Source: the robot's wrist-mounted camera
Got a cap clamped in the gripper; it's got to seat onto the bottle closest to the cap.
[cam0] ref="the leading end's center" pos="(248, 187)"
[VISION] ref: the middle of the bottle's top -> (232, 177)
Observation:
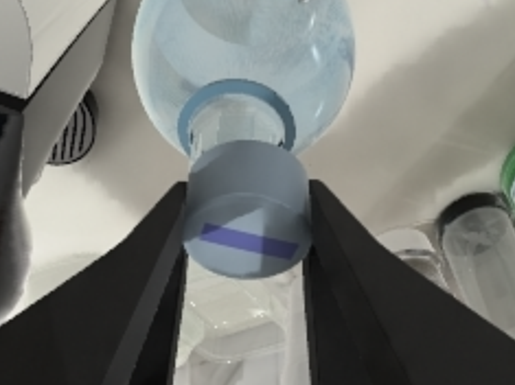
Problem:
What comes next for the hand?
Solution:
Move the cap 4 mm left and 2 mm away from the camera. Then slide it straight on.
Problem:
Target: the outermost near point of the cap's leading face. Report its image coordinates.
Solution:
(252, 139)
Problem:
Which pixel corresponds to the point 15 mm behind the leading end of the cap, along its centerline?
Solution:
(246, 235)
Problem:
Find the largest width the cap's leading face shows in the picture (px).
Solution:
122 px
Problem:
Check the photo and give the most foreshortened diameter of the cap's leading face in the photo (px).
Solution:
88 px
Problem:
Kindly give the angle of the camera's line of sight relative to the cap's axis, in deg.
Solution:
42.9°
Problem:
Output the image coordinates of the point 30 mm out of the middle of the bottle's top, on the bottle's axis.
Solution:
(223, 273)
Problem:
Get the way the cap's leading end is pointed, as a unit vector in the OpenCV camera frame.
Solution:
[0.00, -0.49, 0.87]
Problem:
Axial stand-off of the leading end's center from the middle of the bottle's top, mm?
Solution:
5 mm
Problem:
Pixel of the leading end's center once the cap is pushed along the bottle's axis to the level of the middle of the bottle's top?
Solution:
(248, 173)
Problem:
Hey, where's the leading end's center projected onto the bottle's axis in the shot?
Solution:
(230, 192)
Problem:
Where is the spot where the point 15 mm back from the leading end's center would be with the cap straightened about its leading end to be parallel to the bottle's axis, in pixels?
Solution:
(245, 234)
